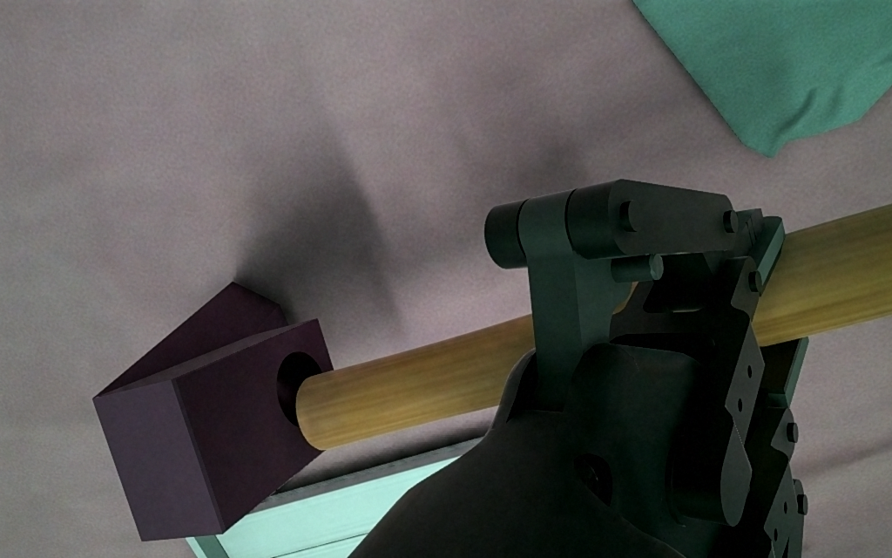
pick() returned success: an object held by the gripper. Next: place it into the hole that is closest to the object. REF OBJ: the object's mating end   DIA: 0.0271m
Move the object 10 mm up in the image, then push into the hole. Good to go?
Not yet. Tilt the object's rear end 3.8° down in the image and 6.0° toward the camera, pivoting on its leading end. Then make that move, and push it straight in.
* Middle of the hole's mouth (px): (302, 389)
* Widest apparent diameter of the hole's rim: 77 px
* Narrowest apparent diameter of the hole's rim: 49 px
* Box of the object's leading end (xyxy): [293, 377, 335, 450]
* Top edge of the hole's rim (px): (297, 351)
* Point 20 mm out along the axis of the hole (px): (347, 380)
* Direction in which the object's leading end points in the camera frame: [-0.91, 0.29, 0.28]
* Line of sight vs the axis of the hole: 51.5°
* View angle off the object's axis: 58.4°
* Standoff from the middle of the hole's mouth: 4 mm
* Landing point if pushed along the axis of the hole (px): (306, 415)
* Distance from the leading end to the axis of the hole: 10 mm
